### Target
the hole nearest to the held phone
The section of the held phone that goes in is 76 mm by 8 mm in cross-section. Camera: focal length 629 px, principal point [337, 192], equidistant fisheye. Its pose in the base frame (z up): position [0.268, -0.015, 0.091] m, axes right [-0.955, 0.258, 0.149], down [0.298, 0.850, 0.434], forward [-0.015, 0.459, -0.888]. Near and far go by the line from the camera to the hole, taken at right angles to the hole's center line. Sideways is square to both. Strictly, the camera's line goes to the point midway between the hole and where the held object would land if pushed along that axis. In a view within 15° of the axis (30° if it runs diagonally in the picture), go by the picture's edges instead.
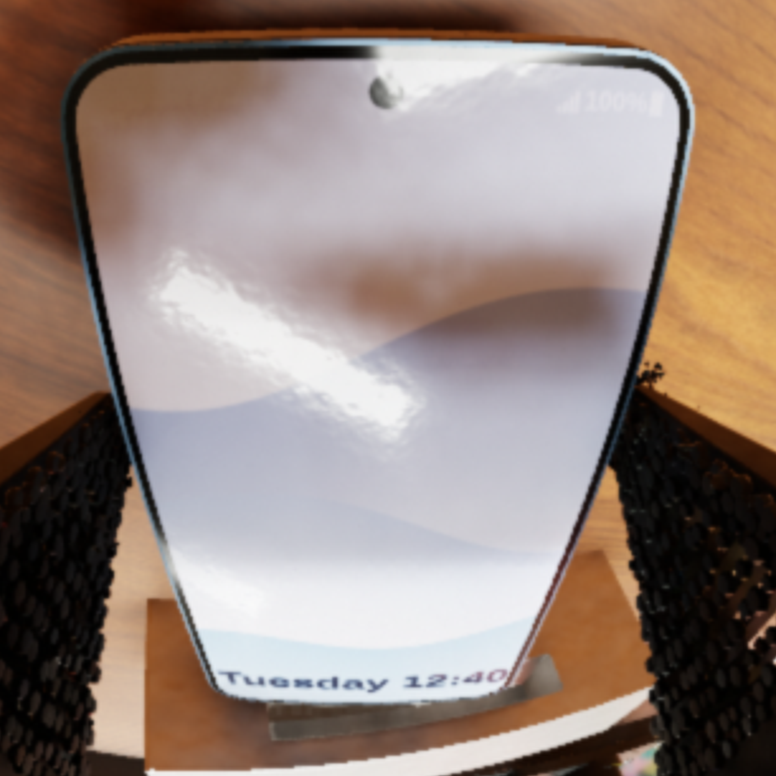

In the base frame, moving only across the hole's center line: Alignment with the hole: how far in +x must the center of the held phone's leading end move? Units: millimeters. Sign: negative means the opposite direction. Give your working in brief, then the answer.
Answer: Move right ≈ 15.8 mm, along [-0.76, 0.28, 0.58]
Move away from the camera ≈ 6.0 mm, along [-0.54, 0.20, -0.82]
x: 15.8 × -0.76 + 6.0 × -0.54 = -15.2 mm
So: -15.2

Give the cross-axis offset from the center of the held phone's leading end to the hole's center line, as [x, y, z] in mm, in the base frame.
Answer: [-15.4, 5.7, 4.3]

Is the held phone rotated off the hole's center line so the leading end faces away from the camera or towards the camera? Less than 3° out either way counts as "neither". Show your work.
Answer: Leading end at [360, 692]
50 mm back along its center line: [366, 603]
If it were straight, that would be at [389, 615]
The difference has a component of 2.5 px away from the camera
At about 4.19 px/mm, that's 2.5 / 4.19 = 0.6 mm
Its back end leans asin(0.6 / 50) = 1° that way, so its leading end points towards the camera
So: neither

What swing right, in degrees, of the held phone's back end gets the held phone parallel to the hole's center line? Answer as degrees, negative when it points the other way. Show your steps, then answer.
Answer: Leading end at [360, 692]
50 mm back along its center line: [366, 603]
If it were straight, that would be at [389, 615]
The difference has a component of 26.8 px left
At about 4.87 px/mm, that's 26.8 / 4.87 = 5.5 mm
Its back end leans asin(5.5 / 50) = 6° that way, so its leading end points right
So: 6

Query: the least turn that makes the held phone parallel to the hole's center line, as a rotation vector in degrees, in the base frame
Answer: [-4, 1, -5]

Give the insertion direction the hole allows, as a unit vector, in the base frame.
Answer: [0.35, 0.94, 0.00]

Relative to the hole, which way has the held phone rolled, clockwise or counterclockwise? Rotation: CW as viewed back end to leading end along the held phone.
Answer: Clockwise

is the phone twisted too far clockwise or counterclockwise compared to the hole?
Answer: clockwise

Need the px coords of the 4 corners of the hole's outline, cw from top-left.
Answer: [266, 697], [549, 652], [564, 690], [271, 741]

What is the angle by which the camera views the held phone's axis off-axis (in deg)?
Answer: 23

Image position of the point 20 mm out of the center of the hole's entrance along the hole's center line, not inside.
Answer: [437, 677]

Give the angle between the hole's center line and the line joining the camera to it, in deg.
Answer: 22

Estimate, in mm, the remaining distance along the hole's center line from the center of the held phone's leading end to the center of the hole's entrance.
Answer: 4.4 mm

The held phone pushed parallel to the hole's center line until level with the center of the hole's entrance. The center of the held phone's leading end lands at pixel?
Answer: [358, 697]

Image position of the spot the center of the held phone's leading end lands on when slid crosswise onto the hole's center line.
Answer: [424, 697]

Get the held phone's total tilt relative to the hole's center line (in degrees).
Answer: 6
